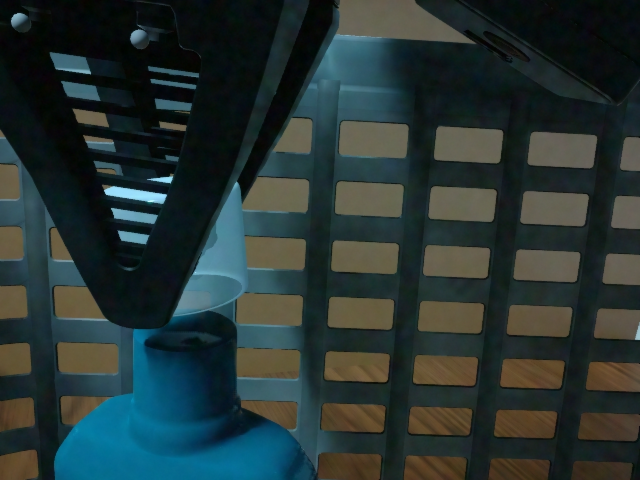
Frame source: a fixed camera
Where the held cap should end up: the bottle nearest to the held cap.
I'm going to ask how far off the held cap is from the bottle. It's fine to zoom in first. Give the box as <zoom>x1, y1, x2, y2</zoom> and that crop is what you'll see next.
<zoom>60, 190, 300, 430</zoom>
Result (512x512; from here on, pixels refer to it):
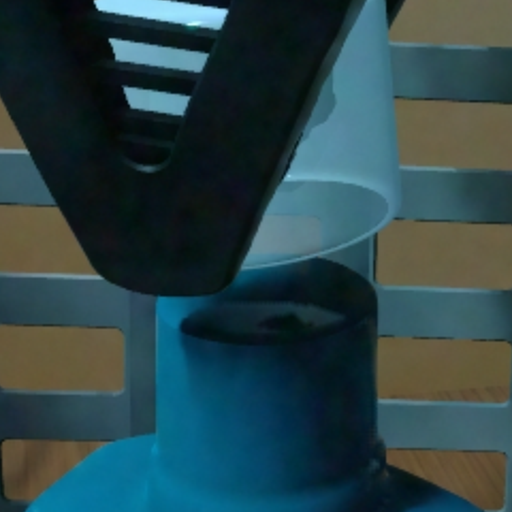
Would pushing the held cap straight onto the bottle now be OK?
Not yet. Tilt the held cap's top 6.5° to the right and 2.3° toward the viewer, pivoting on its lower end. Move the held cap 1.7 mm away from the viewer. Then guide it straight on.
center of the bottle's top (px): [268, 289]
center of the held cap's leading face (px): [260, 220]
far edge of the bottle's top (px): [267, 248]
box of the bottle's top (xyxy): [155, 249, 376, 337]
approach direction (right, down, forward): [-0.06, 0.96, 0.27]
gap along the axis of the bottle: 9.5 mm
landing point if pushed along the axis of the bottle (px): [260, 295]
